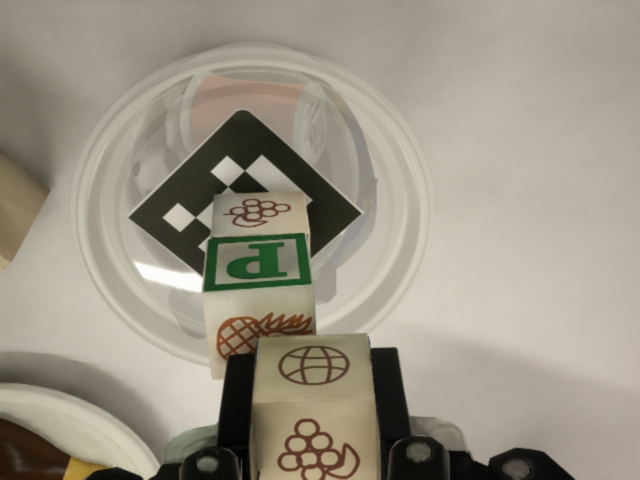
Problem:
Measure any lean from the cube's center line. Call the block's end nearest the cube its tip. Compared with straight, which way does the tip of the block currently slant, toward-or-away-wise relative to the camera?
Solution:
Away from the camera
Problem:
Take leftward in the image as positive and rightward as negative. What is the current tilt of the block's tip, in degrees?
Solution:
-3°
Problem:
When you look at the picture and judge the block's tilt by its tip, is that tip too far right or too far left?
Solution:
The tip is too far right.
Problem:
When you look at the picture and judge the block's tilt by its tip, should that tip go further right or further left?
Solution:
The tip should go further left.
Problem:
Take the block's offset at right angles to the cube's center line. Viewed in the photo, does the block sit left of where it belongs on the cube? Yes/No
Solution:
No
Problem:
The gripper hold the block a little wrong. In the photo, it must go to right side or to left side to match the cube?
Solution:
Left side
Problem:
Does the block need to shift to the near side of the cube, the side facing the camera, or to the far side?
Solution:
near
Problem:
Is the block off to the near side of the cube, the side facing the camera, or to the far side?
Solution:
far
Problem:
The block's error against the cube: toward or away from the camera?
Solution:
Away
